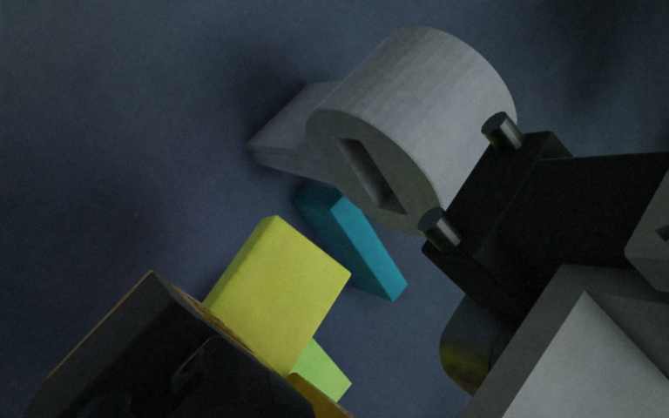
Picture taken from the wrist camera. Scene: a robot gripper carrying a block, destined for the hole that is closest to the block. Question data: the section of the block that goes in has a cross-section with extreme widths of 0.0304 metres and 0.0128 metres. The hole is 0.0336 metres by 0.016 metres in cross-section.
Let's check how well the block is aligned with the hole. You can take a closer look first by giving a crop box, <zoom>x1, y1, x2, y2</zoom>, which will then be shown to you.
<zoom>220, 100, 520, 400</zoom>
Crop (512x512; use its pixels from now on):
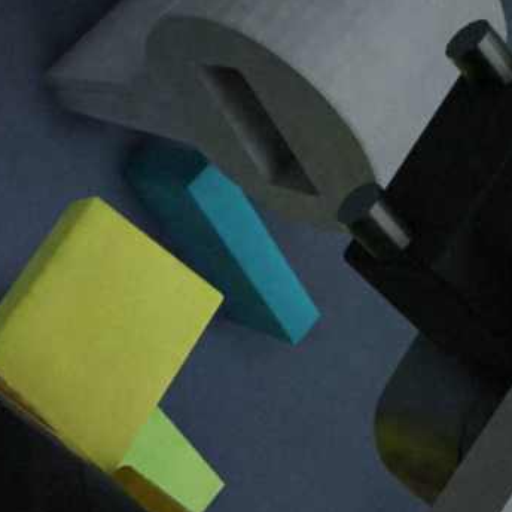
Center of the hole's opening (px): (256, 130)
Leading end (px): (149, 246)
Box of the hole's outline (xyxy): [191, 61, 317, 197]
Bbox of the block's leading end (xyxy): [74, 194, 223, 295]
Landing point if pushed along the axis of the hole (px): (258, 126)
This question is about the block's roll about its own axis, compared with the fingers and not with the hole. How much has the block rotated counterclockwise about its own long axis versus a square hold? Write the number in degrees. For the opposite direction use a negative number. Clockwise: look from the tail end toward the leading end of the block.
7
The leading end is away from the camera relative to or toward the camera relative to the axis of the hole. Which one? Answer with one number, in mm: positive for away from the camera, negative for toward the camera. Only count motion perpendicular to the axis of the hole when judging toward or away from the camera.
-2
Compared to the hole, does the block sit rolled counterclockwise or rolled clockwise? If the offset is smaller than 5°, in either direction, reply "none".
Counterclockwise
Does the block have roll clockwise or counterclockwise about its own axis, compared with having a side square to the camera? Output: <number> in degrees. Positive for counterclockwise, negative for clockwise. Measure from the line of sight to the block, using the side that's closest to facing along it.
-16
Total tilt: 8°
